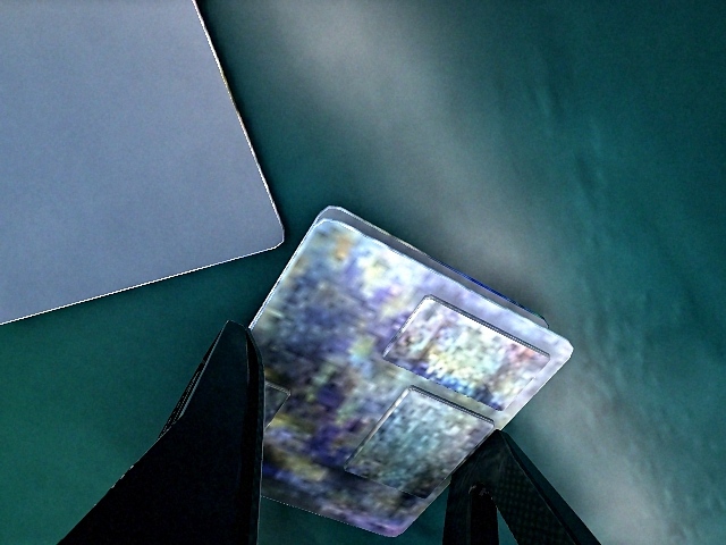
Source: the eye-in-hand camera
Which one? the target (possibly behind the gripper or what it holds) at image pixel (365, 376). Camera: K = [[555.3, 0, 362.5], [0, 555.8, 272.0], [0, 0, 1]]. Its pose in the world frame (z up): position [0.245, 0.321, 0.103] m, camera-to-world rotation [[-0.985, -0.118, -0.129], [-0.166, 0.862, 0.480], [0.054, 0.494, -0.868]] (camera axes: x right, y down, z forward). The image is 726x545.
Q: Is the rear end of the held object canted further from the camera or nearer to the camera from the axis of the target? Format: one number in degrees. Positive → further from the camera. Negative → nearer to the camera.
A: 0

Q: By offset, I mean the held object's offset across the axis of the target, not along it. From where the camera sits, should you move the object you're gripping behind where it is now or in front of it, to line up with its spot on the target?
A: Behind

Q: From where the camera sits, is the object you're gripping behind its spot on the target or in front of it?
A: In front

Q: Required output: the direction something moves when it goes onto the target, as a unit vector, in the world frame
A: [0.00, 0.00, -1.00]

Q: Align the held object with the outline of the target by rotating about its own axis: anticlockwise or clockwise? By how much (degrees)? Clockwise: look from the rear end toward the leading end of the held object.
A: 0°

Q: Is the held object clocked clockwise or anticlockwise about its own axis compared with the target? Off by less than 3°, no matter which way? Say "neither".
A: neither

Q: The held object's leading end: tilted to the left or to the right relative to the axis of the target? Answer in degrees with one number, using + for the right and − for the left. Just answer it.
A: -1

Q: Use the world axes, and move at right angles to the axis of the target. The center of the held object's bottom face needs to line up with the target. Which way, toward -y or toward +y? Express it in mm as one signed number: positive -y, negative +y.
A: -4.0

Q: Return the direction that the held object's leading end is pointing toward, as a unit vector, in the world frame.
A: [0.02, 0.00, -1.00]

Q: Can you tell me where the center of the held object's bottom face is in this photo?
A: [366, 405]

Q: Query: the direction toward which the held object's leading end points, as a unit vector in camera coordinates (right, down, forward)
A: [-0.08, -0.50, 0.86]

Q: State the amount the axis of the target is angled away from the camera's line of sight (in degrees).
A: 40

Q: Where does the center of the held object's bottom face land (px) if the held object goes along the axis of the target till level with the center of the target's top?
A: [362, 362]

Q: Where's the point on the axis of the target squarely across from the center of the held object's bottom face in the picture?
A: [369, 419]
